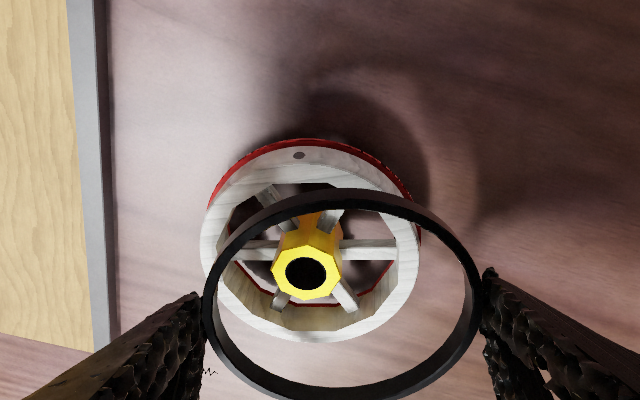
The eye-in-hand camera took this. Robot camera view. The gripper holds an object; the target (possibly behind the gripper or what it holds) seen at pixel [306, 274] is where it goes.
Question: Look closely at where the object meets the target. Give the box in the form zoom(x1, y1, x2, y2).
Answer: zoom(170, 10, 560, 400)
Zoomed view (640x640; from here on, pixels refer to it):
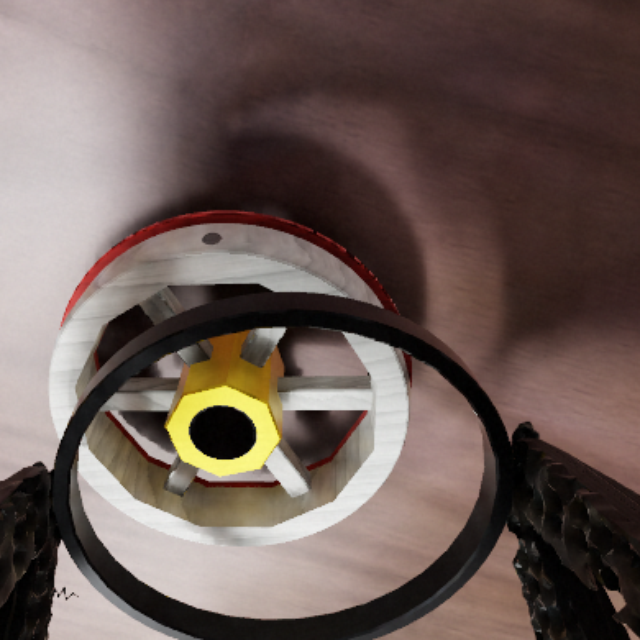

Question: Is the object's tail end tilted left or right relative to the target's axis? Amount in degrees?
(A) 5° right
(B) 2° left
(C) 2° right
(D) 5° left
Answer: A

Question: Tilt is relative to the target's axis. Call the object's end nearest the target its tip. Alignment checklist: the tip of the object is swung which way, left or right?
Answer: left

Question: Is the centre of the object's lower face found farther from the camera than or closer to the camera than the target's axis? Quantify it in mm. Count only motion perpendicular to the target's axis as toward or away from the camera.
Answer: farther, 4.3 mm

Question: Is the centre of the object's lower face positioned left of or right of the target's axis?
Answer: right

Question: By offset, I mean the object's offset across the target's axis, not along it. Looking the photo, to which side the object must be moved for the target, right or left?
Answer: Left
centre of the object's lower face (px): (280, 486)
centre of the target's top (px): (223, 434)
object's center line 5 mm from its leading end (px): (282, 509)
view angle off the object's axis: 44°
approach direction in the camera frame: [0.07, -0.45, 0.89]
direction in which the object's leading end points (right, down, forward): [-0.01, -0.46, 0.89]
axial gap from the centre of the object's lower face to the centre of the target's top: 6.6 mm
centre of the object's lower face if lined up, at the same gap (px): (219, 459)
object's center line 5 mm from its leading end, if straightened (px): (279, 509)
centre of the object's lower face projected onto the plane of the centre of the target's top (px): (281, 460)
